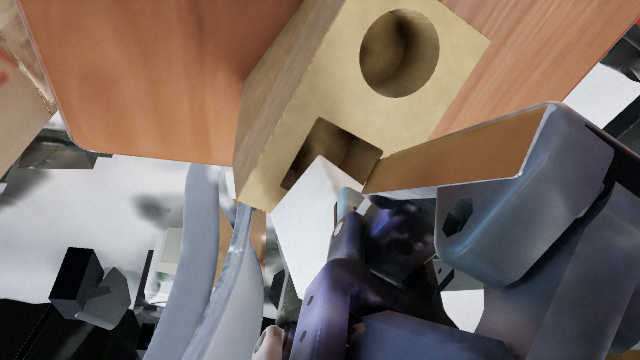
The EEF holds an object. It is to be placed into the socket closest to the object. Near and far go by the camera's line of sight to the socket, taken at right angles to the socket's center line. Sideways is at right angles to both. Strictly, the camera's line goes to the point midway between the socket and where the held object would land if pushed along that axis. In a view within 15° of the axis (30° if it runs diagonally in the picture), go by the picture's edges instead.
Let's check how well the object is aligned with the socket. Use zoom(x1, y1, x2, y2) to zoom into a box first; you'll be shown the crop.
zoom(210, 20, 430, 240)
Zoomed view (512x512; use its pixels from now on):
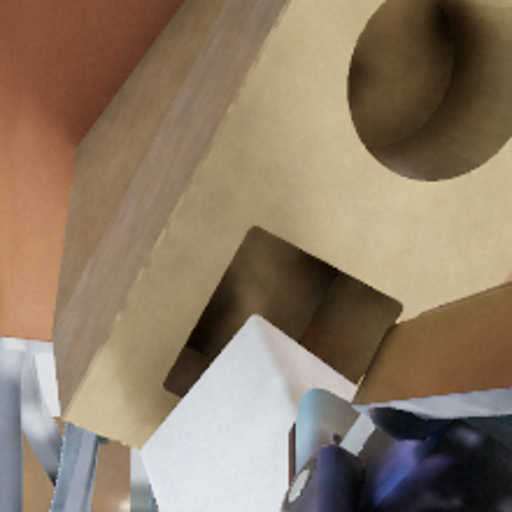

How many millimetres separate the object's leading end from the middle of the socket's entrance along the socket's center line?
9 mm

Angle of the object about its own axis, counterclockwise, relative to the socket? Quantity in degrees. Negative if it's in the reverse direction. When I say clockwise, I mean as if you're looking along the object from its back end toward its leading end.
-9

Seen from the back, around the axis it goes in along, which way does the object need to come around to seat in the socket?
Counterclockwise

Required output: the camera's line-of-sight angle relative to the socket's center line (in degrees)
27°

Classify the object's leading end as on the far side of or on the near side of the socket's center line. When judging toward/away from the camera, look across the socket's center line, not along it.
Far side

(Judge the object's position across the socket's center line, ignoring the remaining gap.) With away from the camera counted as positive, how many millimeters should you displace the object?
-9 mm

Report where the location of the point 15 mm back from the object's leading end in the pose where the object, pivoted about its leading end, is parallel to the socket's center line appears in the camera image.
[285, 466]

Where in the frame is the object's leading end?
[265, 429]

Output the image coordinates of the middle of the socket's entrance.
[285, 346]

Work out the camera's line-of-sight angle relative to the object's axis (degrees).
30°

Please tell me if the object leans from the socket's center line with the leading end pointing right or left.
Right

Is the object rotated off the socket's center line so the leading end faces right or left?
Right

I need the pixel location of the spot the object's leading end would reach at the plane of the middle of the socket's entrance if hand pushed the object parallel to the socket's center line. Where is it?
[254, 409]

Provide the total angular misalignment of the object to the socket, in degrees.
3°
